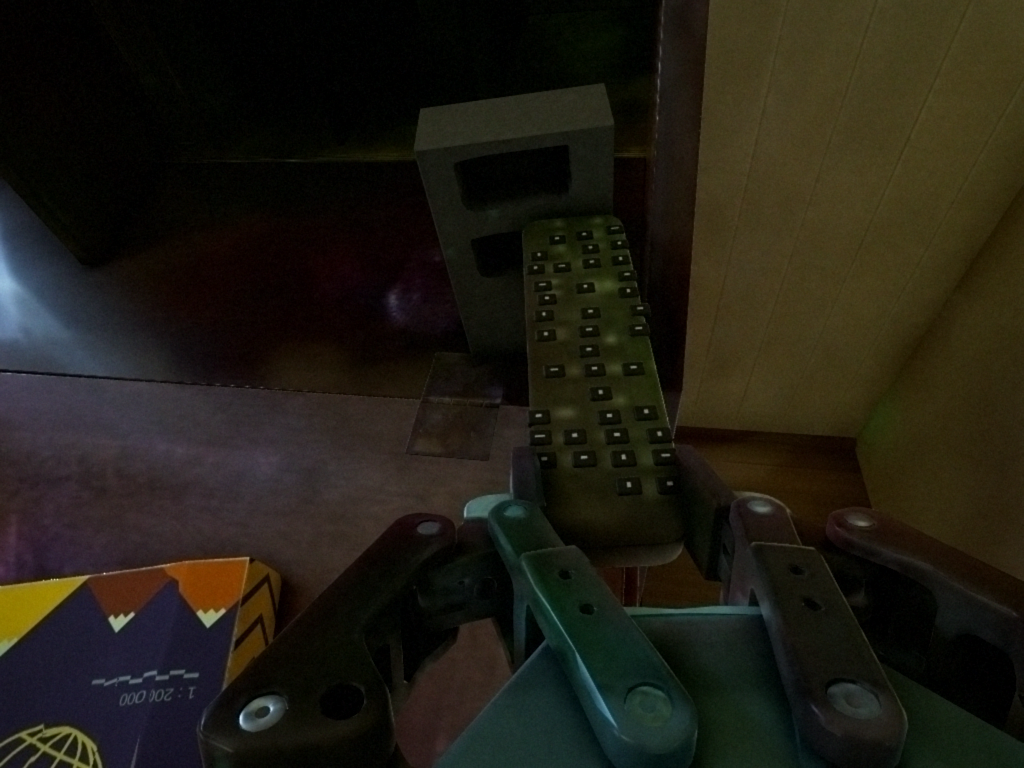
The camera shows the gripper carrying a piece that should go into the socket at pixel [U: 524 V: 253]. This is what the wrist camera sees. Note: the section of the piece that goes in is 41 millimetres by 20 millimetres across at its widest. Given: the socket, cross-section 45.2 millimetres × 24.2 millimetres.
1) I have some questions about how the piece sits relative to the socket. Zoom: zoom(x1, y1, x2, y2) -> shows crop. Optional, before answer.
zoom(370, 120, 880, 630)
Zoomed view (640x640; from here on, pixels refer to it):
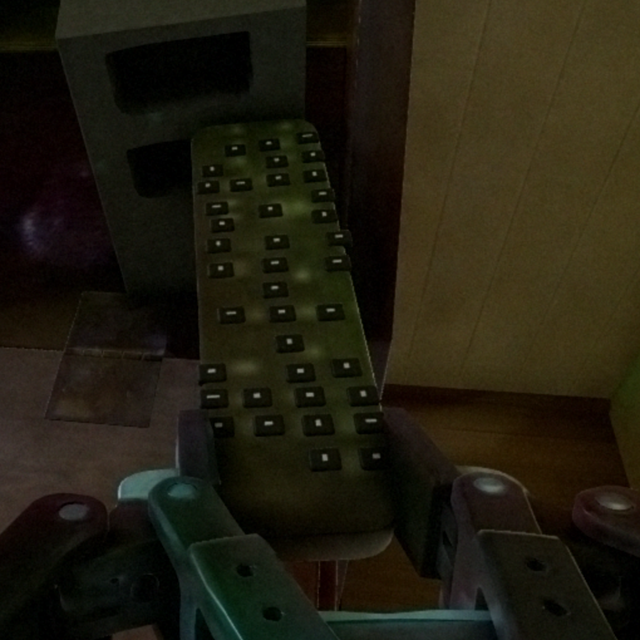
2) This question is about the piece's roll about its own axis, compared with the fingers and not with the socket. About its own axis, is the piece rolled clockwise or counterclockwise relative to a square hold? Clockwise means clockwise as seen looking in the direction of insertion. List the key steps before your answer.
Across its leading end, its midline runs from [201, 147] to [303, 138]
Square in the fingers, that would run from [201, 142] to [302, 143]
So it's rolled about 7° counterclockwise
So: counterclockwise
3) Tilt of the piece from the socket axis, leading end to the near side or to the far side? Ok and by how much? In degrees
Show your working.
Leading end at [252, 142]
50 mm back along its center line: [266, 246]
If it were straight, that would be at [265, 248]
The difference has a component of 1.8 px to the near side
At about 2.38 px/mm, that's 1.8 / 2.38 = 0.8 mm
Its back end leans asin(0.8 / 50) = 1° that way, so its leading end points to the far side
So: far side, 1°
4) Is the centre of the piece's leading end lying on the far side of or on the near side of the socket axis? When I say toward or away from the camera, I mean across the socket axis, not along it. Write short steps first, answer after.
Leading end at [252, 142], socket at [194, 166]
Gap along the axis ≈ 2.1 mm
Pushed straight in, it lands at [251, 138]
Its miss has a component of 21.7 px to the near side
Scale that way ≈ 2.33 px/mm
Offset = 21.7 / 2.33 = 9.3 mm
So: near side
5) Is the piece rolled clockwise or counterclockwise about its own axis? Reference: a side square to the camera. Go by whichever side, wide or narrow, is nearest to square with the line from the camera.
clockwise
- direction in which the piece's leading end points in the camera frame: [-0.02, -0.78, 0.63]
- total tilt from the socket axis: 1°
